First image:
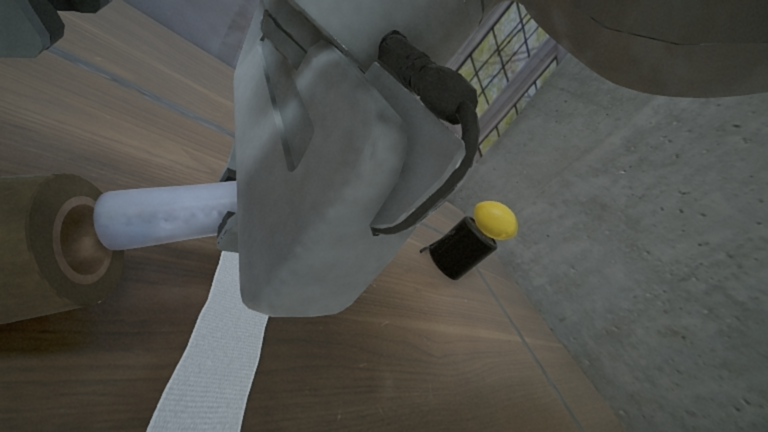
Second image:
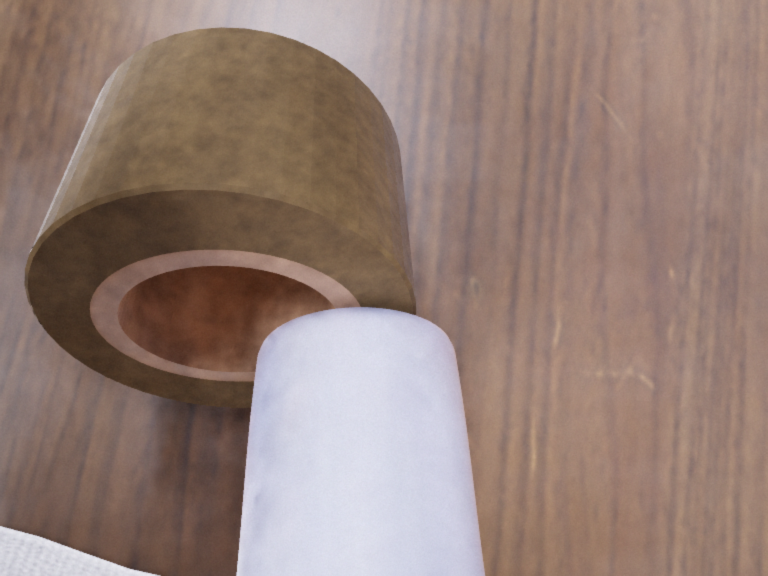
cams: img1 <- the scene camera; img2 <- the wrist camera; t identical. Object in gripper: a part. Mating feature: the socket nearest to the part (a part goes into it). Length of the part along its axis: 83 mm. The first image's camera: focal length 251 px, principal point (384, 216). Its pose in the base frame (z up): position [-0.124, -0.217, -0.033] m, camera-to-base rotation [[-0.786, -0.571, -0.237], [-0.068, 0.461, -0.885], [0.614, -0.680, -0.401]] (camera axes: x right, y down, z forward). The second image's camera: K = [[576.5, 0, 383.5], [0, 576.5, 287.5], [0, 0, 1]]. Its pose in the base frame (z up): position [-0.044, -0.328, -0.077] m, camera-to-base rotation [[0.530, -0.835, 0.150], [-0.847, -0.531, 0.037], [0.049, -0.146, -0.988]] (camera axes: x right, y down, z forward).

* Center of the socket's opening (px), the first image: (87, 239)
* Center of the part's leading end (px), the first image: (111, 221)
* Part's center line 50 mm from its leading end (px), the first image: (218, 208)
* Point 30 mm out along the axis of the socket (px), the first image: (167, 228)
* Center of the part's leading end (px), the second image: (357, 353)
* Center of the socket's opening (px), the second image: (232, 325)
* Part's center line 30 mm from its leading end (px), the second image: (360, 525)
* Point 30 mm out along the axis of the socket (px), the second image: (207, 510)
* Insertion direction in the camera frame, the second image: [-0.05, -0.79, 0.61]
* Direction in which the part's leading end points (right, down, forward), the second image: [-0.05, -0.78, 0.62]
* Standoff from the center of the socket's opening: 0.4 mm
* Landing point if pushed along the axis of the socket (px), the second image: (357, 351)
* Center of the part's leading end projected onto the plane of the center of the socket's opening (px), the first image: (110, 221)
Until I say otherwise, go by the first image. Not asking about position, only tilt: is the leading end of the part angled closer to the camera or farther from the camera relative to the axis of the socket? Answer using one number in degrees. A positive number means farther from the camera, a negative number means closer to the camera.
0
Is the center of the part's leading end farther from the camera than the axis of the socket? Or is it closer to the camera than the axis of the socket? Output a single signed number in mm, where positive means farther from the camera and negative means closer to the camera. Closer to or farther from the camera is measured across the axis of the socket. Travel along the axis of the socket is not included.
21.4
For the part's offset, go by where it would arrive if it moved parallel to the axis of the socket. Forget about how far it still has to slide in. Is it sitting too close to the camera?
No
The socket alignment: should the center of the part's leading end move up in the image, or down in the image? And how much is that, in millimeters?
Down, 7.5 mm
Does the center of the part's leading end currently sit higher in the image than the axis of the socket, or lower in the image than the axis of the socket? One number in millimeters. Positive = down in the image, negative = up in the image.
-7.5
